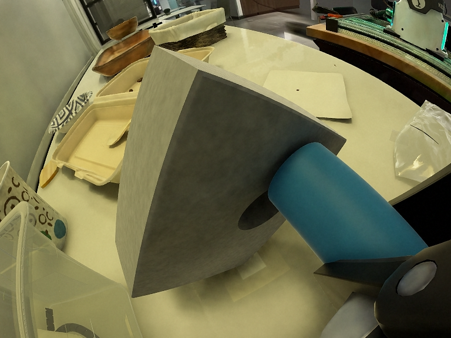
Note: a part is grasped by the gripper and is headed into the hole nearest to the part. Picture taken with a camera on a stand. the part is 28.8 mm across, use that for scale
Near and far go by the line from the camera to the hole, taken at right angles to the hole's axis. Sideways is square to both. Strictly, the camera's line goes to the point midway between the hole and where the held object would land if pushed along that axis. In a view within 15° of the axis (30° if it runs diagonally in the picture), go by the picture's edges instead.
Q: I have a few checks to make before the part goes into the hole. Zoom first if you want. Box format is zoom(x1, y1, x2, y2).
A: zoom(180, 50, 450, 320)
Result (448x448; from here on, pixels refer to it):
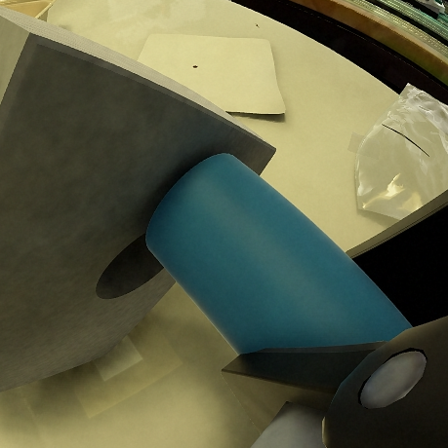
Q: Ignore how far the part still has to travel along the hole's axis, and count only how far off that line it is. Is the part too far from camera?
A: No
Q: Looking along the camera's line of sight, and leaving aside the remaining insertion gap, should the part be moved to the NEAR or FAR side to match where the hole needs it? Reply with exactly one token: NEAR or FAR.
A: FAR
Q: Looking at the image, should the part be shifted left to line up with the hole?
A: Yes
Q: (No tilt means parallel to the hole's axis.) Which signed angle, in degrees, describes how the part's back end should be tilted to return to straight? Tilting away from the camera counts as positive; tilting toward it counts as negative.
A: +2°
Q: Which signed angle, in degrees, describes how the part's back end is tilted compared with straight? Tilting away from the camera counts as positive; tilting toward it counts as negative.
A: -2°
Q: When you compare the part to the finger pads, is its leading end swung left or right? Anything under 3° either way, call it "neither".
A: neither
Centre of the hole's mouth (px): (144, 262)
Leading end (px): (194, 205)
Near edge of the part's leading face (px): (179, 177)
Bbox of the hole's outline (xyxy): [95, 219, 188, 299]
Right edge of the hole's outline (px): (186, 223)
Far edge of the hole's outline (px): (159, 272)
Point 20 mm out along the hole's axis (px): (192, 321)
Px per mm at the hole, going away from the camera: 1.4
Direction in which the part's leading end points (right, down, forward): [-0.48, -0.61, 0.63]
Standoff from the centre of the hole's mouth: 2.2 mm
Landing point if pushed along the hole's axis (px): (188, 199)
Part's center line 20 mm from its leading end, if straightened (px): (255, 267)
